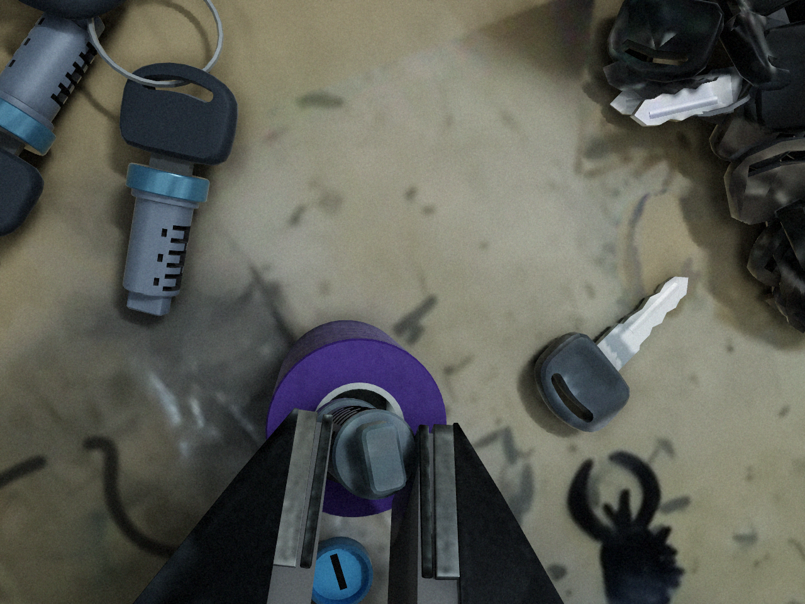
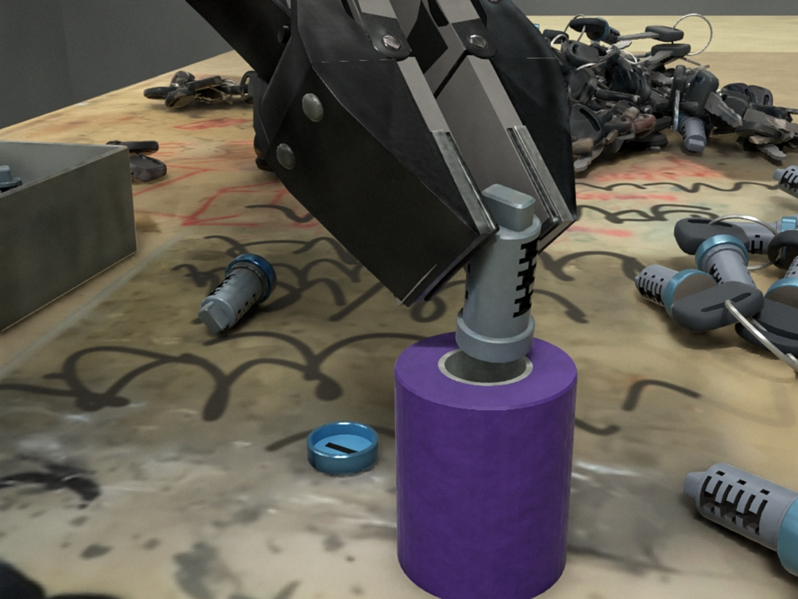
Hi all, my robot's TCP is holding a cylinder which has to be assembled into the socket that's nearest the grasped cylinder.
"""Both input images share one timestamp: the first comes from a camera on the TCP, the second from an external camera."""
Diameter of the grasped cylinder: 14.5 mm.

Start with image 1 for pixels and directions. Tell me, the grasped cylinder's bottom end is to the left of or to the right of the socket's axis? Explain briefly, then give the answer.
Leading end at [344, 438], socket at [358, 429]
Gap along the axis ≈ 4.0 mm
Pushed straight in, it lands at [343, 432]
Its miss has a component of 15.1 px to the left
Scale that way ≈ 5.35 px/mm
Offset = 15.1 / 5.35 = 2.8 mm
Answer: left
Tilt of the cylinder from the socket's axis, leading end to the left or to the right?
left
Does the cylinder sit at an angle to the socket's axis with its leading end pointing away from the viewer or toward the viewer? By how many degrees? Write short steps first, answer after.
Leading end at [344, 438]
30 mm back along its center line: [383, 457]
If it were straight, that would be at [357, 502]
The difference has a component of 33.8 px toward the viewer
At about 7.32 px/mm, that's 33.8 / 7.32 = 4.6 mm
Its tail end leans asin(4.6 / 30) = 9° that way, so its leading end points away from the viewer
Answer: 9 deg away
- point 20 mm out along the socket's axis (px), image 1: [368, 463]
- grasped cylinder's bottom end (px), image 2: [493, 340]
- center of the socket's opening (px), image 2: [485, 364]
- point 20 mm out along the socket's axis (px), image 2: [487, 264]
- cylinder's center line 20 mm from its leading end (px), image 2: [502, 249]
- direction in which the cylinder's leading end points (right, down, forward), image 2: [-0.03, 0.83, 0.55]
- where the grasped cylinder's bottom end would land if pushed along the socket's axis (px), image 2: [493, 359]
